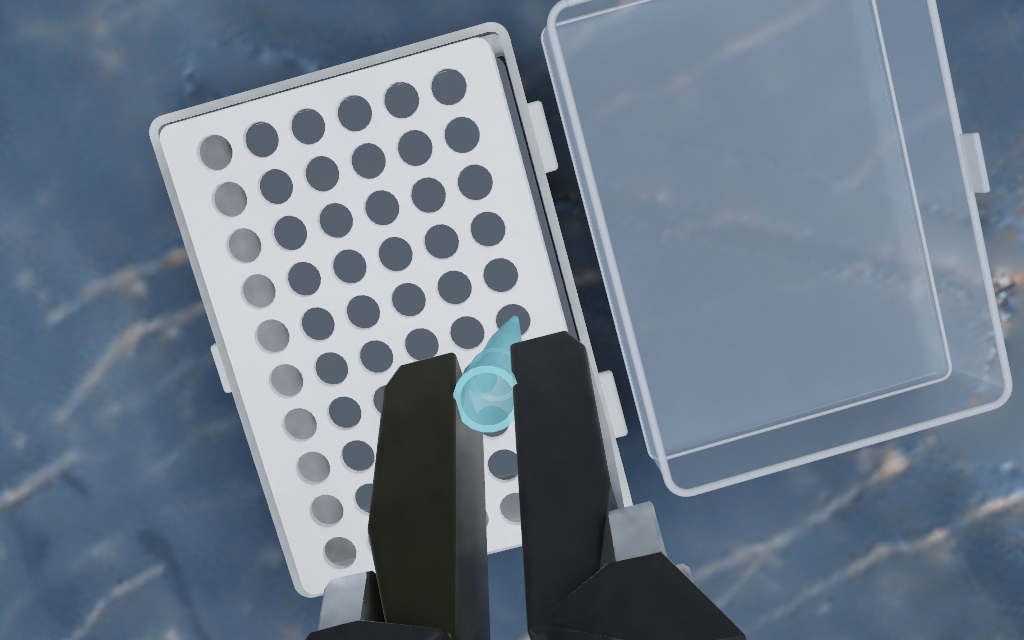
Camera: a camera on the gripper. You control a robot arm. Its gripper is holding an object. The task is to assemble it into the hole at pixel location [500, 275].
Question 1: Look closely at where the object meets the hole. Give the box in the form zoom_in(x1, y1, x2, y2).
zoom_in(450, 220, 610, 380)
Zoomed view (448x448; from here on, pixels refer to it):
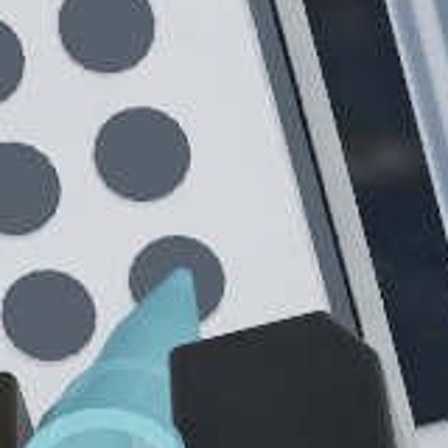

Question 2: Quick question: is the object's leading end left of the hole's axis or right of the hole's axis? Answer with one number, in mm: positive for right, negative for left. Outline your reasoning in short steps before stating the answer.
Leading end at [181, 278], hole at [141, 156]
Gap along the axis ≈ 18.9 mm
Pushed straight in, it lands at [188, 240]
Its miss has a component of 47.1 px right
Scale that way ≈ 12.72 px/mm
Offset = 47.1 / 12.72 = 3.7 mm
Answer: 3.7

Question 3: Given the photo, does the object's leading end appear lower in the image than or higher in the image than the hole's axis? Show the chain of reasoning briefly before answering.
Leading end at [181, 278], hole at [141, 156]
Gap along the axis ≈ 18.9 mm
Pushed straight in, it lands at [188, 240]
Its miss has a component of 83.4 px down in the image
Scale that way ≈ 12.62 px/mm
Offset = 83.4 / 12.62 = 6.6 mm
Answer: lower

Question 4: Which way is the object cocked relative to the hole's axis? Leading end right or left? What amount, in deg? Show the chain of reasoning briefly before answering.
Leading end at [181, 278]
50 mm back along its center line: [131, 417]
If it were straight, that would be at [154, 426]
The difference has a component of 23.0 px left
At about 18.09 px/mm, that's 23.0 / 18.09 = 1.3 mm
Its tail end leans asin(1.3 / 50) = 1° that way, so its leading end points right
Answer: right, 1 degree

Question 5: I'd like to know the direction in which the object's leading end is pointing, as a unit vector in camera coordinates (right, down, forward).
[0.06, -0.15, 0.99]

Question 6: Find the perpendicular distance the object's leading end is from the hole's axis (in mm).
7.6 mm

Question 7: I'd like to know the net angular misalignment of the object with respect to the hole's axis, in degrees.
2 degrees
